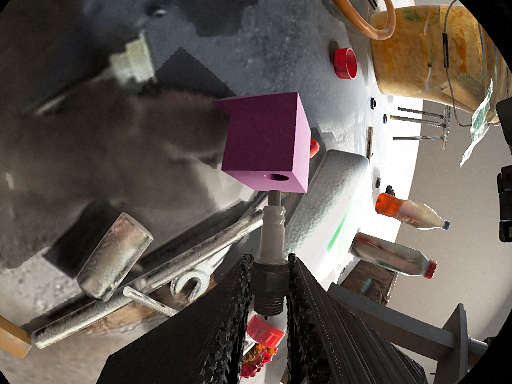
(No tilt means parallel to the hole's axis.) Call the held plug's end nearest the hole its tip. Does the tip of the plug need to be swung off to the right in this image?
Yes.
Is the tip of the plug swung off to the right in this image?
No.
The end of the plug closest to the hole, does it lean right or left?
It leans left.
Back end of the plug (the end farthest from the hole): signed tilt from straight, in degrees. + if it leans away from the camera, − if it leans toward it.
5°
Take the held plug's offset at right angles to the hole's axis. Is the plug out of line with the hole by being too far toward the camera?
Yes
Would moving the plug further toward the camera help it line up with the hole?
No
